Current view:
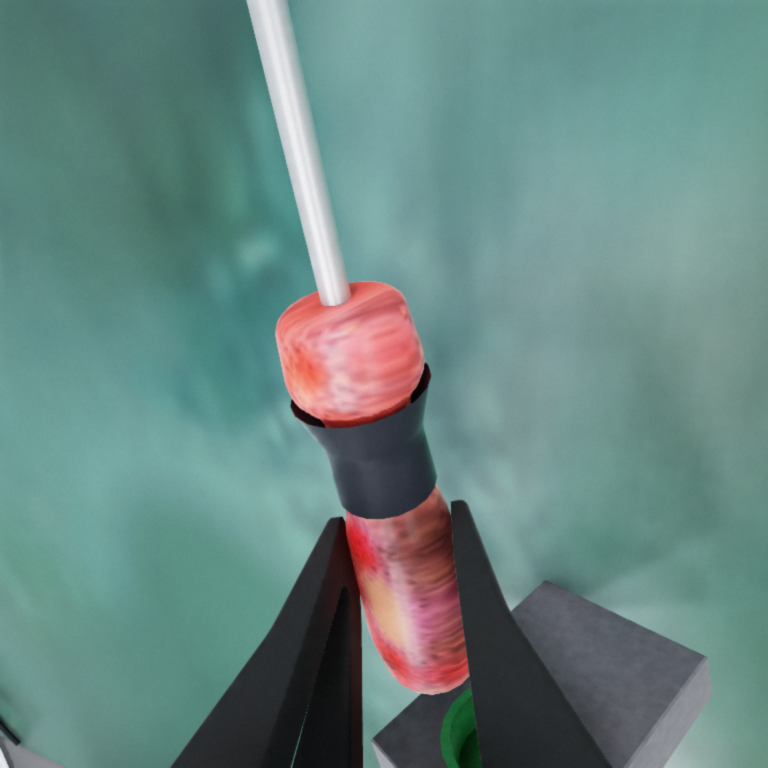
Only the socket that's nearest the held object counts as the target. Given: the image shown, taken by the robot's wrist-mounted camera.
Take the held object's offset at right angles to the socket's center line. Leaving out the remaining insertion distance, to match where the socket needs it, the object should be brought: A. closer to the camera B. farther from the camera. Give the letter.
A
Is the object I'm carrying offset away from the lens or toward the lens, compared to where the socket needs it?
It's offset away from the lens.
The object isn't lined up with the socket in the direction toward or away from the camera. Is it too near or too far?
Too far
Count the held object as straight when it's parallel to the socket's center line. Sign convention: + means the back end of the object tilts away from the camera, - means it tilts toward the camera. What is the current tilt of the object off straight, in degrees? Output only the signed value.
-12
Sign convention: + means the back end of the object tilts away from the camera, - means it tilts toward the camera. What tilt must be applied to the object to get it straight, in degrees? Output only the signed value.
+12
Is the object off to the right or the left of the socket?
It's off to the left.
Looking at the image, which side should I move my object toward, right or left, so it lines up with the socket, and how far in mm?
Right, 12.4 mm
